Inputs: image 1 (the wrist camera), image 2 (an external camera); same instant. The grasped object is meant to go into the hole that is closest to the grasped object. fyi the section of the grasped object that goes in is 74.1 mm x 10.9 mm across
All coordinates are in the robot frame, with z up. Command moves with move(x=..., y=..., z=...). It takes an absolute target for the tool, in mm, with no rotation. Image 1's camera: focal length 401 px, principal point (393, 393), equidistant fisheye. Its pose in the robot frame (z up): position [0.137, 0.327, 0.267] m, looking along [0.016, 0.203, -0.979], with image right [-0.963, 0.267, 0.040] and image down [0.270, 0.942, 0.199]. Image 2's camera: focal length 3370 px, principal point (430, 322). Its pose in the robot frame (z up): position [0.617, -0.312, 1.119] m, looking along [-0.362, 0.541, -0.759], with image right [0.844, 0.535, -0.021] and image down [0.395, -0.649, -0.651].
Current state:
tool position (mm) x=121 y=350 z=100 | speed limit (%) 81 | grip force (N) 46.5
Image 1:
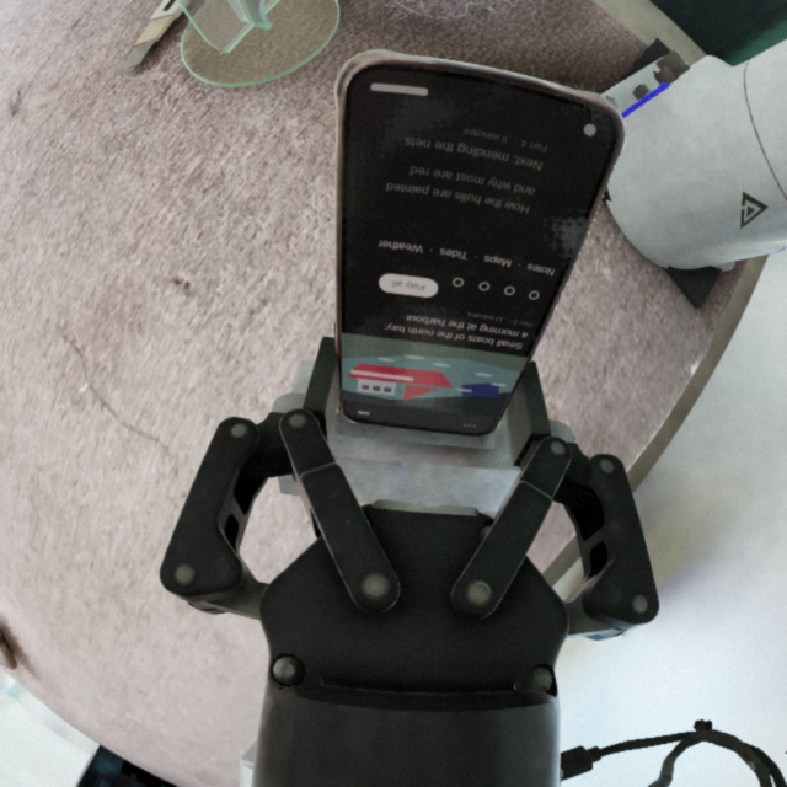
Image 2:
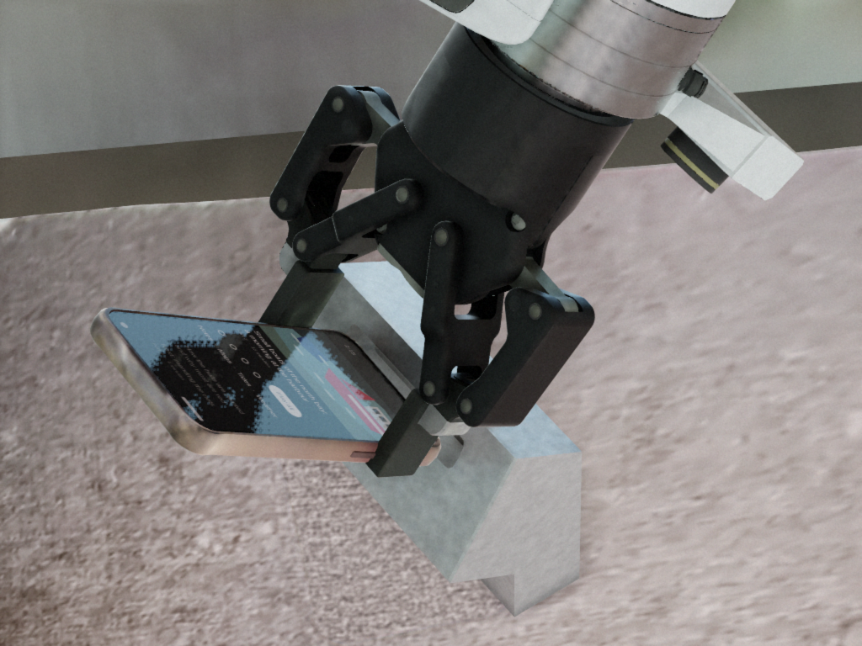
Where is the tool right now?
x=121 y=350 z=100
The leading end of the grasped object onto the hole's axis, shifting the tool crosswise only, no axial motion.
move(x=121, y=350, z=101)
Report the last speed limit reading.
81%
